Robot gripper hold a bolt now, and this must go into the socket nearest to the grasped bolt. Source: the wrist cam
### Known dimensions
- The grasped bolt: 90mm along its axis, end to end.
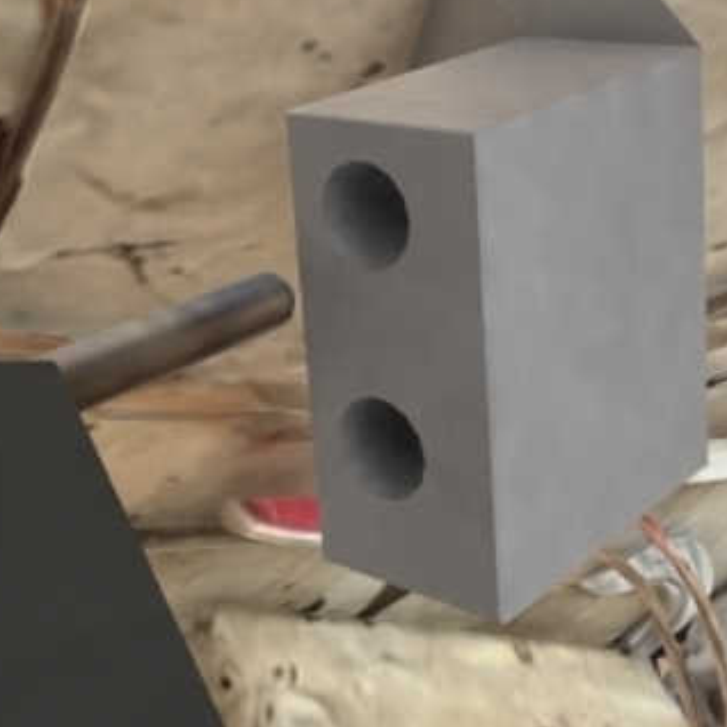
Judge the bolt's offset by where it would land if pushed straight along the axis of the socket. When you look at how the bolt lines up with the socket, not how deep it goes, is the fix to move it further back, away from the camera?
No
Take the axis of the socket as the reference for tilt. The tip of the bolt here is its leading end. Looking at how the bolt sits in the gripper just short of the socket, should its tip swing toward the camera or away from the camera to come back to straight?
Its tip should swing 6° toward the camera.
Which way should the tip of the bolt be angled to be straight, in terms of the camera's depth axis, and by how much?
Toward the camera, 6°
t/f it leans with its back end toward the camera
true
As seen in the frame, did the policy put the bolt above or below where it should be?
Below
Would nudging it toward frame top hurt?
No
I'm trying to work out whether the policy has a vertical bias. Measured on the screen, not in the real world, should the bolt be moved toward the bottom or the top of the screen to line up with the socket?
Top
